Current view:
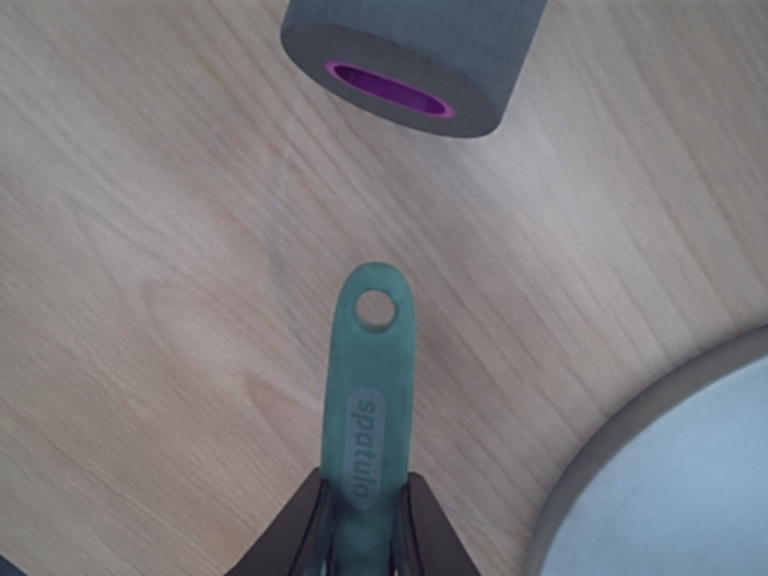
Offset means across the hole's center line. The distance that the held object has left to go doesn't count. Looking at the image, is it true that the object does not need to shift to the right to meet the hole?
Yes

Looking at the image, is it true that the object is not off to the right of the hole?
No

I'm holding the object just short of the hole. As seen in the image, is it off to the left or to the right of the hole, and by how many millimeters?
To the right, 7.9 mm

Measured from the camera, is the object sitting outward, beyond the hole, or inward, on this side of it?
Outward

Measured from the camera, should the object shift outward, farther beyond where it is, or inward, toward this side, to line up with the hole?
Inward

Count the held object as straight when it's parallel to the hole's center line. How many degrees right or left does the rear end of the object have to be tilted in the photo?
17° left.

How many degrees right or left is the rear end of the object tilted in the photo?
17° right.

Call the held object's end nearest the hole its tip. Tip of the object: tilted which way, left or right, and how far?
17° to the left

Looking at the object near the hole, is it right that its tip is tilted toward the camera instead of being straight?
Yes

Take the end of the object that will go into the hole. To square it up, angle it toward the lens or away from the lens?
Away from the lens

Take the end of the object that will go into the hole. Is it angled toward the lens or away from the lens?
Toward the lens
